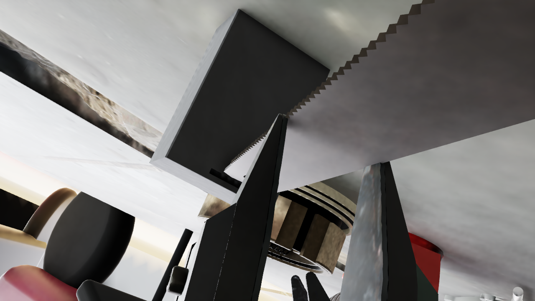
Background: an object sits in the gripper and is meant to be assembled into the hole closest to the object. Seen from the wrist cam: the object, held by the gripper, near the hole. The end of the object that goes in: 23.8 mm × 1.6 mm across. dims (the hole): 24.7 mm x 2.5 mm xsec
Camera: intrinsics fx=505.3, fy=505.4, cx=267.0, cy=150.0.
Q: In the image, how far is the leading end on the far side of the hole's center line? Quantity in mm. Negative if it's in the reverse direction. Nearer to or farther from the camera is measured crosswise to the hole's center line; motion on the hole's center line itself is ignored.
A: 4.1
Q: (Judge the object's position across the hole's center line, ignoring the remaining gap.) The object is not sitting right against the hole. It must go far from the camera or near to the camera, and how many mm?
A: Near to the camera, by 4.1 mm.
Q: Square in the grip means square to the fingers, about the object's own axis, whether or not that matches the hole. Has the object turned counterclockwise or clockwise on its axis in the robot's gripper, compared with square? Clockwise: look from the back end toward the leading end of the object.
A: Clockwise
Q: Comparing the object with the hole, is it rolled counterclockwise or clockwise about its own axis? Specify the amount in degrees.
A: Counterclockwise, 0.7°
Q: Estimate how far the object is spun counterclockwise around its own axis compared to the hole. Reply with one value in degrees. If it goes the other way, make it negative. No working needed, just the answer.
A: 0.7
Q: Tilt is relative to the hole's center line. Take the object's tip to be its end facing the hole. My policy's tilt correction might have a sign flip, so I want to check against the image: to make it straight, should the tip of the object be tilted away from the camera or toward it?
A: The tip should be tilted toward the camera.
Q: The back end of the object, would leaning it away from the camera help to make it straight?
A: Yes
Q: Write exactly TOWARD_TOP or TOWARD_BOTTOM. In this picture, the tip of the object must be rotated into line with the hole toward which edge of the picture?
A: TOWARD_TOP
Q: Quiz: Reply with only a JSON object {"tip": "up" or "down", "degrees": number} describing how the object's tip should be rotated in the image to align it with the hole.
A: {"tip": "up", "degrees": 4.0}
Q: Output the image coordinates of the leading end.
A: (246,182)
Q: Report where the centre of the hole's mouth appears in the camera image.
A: (233,183)
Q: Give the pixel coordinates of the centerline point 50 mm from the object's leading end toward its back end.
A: (273,168)
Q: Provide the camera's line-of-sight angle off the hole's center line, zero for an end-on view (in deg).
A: 22.2°
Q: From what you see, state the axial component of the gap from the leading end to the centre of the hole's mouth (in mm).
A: 4.7 mm
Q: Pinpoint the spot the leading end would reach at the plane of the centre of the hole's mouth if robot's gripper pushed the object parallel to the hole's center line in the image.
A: (242,182)
